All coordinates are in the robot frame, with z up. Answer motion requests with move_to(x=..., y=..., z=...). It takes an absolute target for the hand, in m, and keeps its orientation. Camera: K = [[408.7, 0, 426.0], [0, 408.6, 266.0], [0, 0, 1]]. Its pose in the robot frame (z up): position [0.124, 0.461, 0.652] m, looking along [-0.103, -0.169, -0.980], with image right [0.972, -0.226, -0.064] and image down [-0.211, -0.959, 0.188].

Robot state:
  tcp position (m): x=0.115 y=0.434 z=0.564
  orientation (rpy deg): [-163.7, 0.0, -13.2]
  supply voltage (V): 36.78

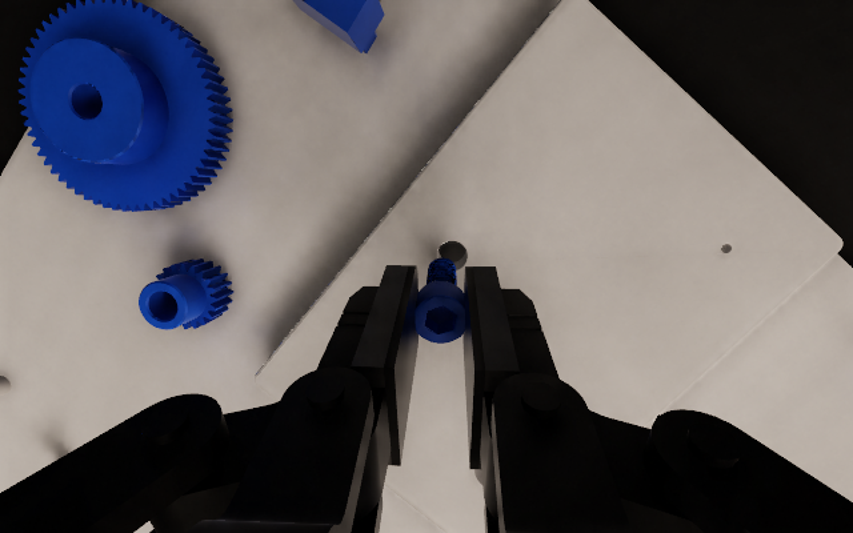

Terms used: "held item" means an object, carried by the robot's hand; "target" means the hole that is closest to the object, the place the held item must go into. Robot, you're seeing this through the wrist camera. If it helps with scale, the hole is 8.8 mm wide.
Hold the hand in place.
move_to(x=0.115, y=0.434, z=0.564)

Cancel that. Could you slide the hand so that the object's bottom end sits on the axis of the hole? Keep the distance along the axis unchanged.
move_to(x=0.118, y=0.437, z=0.564)
